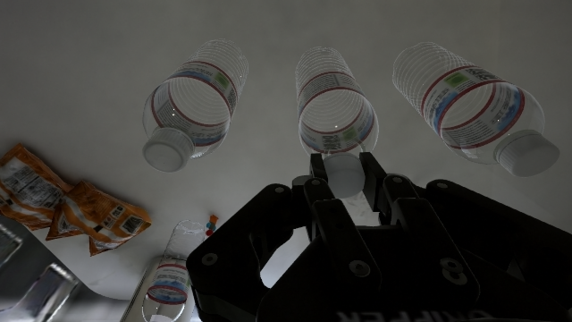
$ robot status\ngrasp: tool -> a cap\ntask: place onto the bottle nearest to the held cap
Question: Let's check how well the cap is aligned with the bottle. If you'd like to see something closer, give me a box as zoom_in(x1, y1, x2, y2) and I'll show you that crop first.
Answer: zoom_in(280, 90, 400, 210)
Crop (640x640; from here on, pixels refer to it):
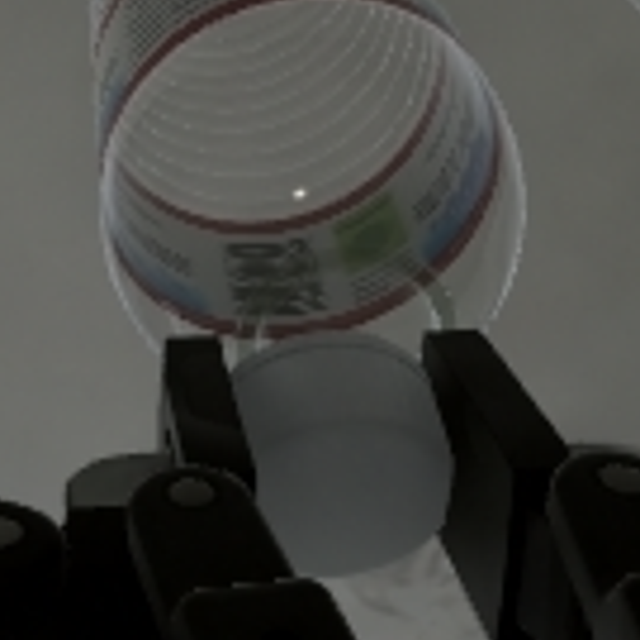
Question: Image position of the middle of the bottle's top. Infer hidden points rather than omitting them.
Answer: [346, 344]
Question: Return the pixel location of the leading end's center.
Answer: [317, 419]
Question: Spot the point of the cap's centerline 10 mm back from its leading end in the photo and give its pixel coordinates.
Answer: [331, 475]
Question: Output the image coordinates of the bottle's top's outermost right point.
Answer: [457, 313]
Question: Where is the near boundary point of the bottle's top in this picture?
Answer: [322, 255]
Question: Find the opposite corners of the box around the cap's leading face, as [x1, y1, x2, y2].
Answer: [204, 330, 433, 498]
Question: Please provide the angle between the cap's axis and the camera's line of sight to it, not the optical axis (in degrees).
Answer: 43°
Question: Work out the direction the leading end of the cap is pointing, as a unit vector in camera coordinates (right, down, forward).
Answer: [0.00, -0.64, 0.77]
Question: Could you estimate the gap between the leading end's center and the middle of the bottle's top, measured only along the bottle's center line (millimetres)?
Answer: 16.3 mm
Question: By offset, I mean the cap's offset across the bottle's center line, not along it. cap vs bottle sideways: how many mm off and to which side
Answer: 6.0 mm, left
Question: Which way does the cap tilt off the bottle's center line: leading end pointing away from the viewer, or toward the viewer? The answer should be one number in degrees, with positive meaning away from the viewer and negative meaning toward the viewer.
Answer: -2
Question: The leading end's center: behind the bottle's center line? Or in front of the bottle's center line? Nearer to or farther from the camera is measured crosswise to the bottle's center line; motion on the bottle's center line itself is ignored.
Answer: in front
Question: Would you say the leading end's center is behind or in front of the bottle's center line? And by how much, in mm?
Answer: in front, 2.8 mm
